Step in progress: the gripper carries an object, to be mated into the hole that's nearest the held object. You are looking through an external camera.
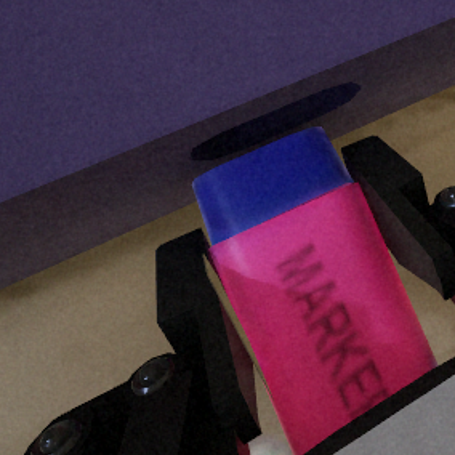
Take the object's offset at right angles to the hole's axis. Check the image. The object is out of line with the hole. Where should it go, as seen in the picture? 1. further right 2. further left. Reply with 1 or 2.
1
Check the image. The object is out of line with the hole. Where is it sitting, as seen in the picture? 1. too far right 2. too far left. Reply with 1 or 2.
2
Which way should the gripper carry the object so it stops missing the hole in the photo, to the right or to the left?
It should carry it to the right.
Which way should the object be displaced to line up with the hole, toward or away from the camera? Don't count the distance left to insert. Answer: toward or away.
toward
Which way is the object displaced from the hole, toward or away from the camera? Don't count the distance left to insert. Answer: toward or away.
away
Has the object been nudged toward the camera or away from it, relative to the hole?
Away from it
